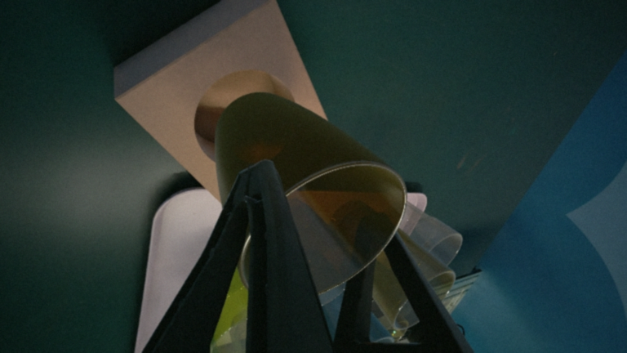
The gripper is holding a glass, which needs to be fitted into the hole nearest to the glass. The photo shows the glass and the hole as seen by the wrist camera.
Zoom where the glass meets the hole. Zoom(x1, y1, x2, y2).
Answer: zoom(200, 0, 480, 280)
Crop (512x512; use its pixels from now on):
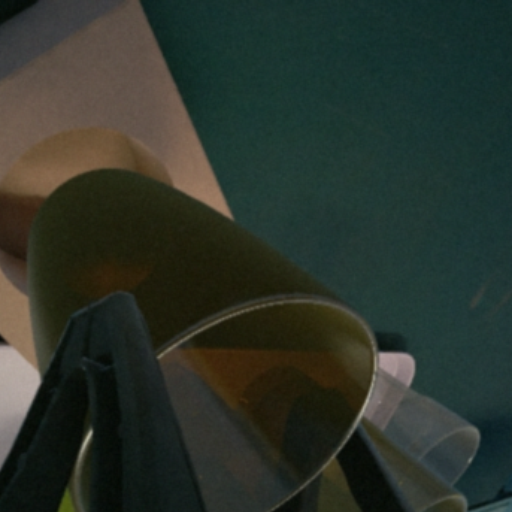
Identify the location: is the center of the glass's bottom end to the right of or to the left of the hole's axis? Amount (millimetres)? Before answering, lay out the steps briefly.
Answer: Leading end at (104, 238), hole at (91, 226)
Gap along the axis ≈ 6.7 mm
Pushed straight in, it lands at (97, 231)
Its miss has a component of 6.2 px right
Scale that way ≈ 2.76 px/mm
Offset = 6.2 / 2.76 = 2.2 mm
Final answer: 2.2 mm right
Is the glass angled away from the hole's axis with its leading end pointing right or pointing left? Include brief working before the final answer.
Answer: Leading end at (104, 238)
50 mm back along its center line: (158, 318)
If it were straight, that would be at (165, 309)
The difference has a component of 7.6 px left
At about 3.34 px/mm, that's 7.6 / 3.34 = 2.3 mm
Its rear end leans asin(2.3 / 50) = 3° that way, so its leading end points right
Final answer: Right
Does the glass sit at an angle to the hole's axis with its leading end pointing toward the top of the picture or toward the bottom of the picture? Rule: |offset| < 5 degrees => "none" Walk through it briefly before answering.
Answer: Leading end at (104, 238)
50 mm back along its center line: (158, 318)
If it were straight, that would be at (165, 309)
The difference has a component of 7.4 px toward the bottom of the picture
At about 2.9 px/mm, that's 7.4 / 2.9 = 2.6 mm
Its rear end leans asin(2.6 / 50) = 3° that way, so its leading end points toward the top of the picture
Final answer: none
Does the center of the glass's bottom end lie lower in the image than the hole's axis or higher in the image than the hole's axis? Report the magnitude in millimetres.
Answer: 2.5 mm lower
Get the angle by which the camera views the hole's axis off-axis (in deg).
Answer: 29
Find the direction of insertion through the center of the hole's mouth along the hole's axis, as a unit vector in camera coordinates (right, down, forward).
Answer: [-0.48, -0.51, 0.71]
